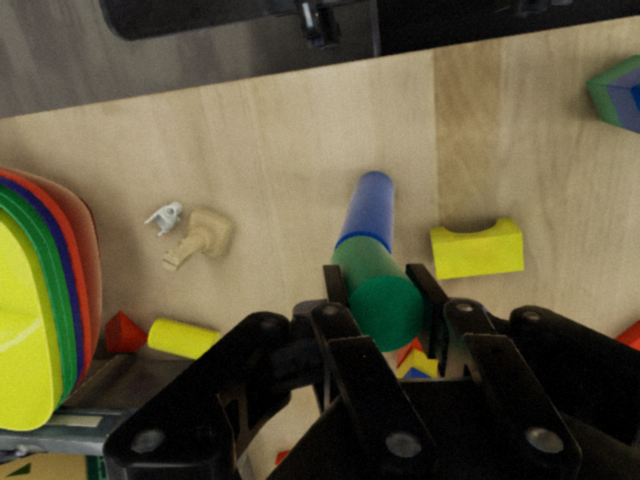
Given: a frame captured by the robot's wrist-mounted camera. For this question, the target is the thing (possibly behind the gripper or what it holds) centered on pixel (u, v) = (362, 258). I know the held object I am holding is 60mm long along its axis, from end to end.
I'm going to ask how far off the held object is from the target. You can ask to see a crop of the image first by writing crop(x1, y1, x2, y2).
crop(240, 200, 430, 390)
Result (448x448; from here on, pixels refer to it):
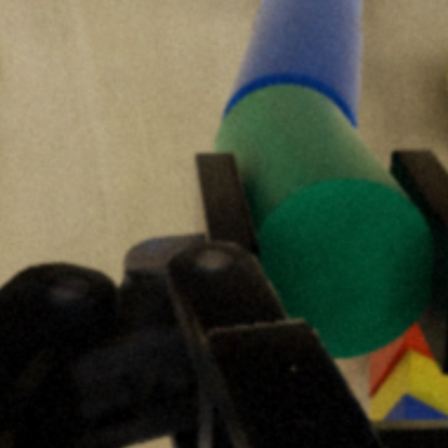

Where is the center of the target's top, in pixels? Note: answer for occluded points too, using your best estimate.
(287, 136)

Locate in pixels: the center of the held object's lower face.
(283, 151)

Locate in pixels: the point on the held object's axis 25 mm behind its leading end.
(303, 193)

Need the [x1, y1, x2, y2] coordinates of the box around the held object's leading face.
[213, 83, 352, 217]

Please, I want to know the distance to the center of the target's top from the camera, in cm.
21.1 cm

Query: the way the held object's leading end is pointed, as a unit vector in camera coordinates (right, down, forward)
[-0.06, -0.25, 0.97]

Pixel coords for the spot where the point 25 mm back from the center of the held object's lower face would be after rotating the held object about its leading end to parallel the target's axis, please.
(271, 213)

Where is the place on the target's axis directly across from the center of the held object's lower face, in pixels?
(285, 150)

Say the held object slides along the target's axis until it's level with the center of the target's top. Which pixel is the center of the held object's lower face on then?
(285, 137)

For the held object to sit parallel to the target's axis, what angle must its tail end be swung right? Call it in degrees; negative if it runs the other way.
-12

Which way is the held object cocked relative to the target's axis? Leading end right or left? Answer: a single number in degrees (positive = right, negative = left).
-12

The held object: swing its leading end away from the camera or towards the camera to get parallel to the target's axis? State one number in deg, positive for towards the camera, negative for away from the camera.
12

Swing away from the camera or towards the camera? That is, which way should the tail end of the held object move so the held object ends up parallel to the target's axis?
Away

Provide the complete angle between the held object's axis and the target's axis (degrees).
17
